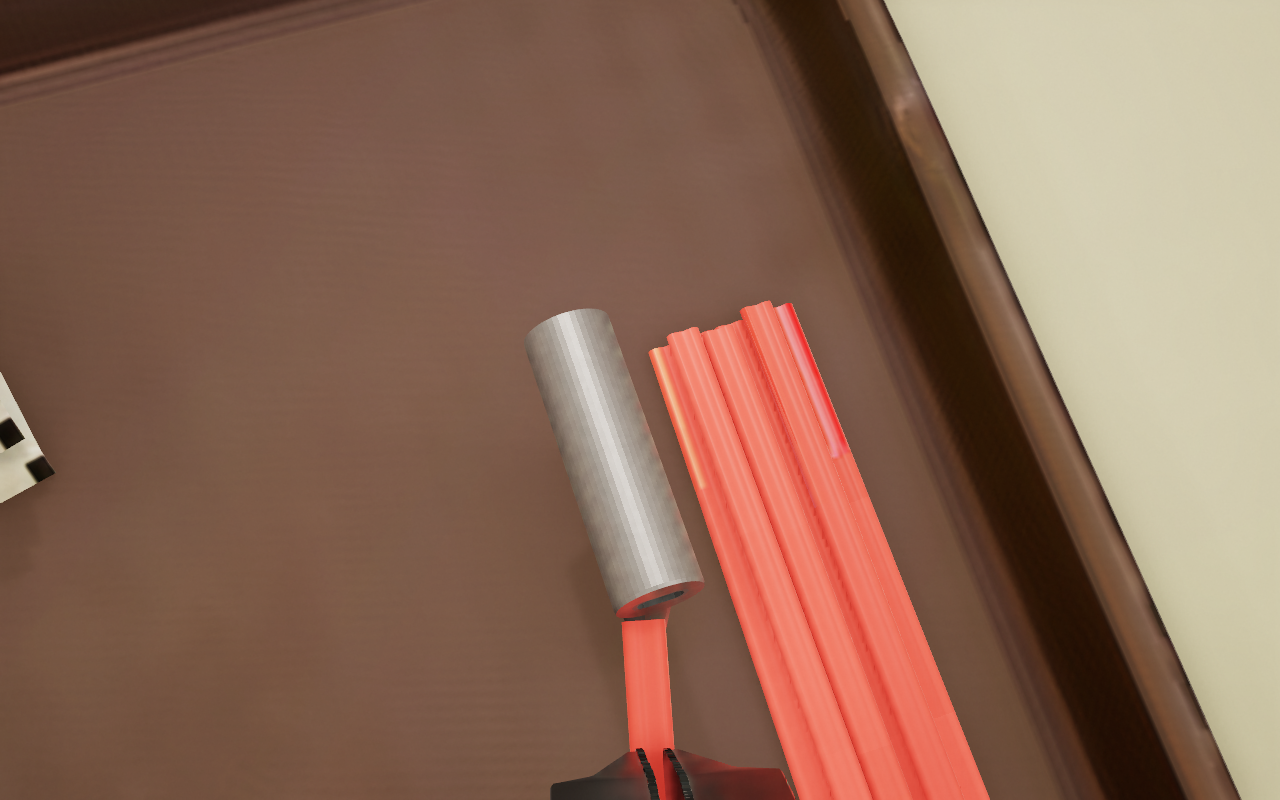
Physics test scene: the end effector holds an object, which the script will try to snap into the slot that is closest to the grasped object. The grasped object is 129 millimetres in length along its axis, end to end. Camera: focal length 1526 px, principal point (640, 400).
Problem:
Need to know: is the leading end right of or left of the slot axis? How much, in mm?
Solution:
left, 3 mm

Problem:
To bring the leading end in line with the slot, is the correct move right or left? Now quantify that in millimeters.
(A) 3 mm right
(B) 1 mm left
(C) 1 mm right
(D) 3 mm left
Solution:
A
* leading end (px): (643, 620)
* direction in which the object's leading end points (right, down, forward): [-0.07, -0.97, 0.22]
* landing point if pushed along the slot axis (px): (640, 611)

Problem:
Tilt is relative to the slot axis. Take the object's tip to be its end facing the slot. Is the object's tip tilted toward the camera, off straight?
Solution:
Yes.

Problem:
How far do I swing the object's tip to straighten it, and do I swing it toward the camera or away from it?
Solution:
7°, away from the camera
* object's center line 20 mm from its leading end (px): (652, 756)

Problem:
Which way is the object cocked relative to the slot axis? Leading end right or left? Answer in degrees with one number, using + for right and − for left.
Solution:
15

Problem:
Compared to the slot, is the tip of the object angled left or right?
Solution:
Right.
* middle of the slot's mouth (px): (660, 599)

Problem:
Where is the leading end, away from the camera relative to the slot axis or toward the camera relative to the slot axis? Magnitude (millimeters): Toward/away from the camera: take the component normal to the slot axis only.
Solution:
away, 3 mm

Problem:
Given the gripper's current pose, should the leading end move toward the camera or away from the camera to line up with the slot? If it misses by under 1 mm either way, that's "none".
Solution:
toward
